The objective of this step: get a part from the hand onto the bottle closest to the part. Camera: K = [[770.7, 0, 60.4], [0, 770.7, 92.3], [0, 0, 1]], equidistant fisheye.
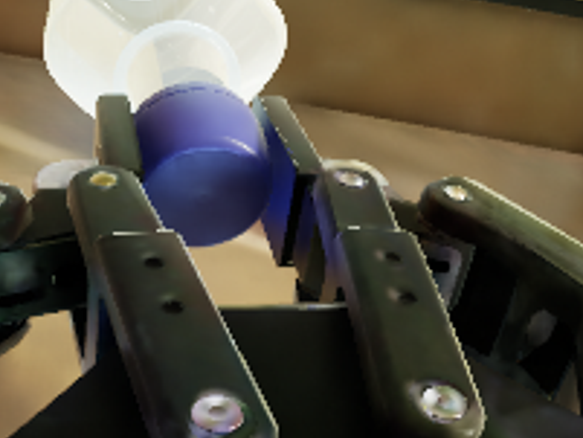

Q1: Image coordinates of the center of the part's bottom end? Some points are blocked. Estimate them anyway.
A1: (190, 136)
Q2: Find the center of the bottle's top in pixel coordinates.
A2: (185, 112)
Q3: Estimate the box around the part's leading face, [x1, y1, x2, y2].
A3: [124, 78, 255, 188]
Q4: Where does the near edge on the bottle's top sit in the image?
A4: (173, 68)
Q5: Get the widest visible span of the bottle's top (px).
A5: 98 px
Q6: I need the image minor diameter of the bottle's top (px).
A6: 88 px
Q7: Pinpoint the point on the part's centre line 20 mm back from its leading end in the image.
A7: (202, 193)
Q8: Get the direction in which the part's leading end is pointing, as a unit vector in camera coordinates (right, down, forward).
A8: [0.02, -0.52, 0.85]
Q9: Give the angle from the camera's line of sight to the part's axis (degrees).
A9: 35°
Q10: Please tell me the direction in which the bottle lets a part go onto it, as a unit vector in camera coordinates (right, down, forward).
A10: [0.04, -0.39, 0.92]
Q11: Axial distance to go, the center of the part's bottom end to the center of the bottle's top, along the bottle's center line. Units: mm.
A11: 13.9 mm
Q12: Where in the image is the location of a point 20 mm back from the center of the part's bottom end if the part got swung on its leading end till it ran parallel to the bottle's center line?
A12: (202, 181)
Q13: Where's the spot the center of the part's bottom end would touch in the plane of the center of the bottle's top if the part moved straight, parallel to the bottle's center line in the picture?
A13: (183, 110)
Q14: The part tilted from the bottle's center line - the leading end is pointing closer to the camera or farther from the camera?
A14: Closer
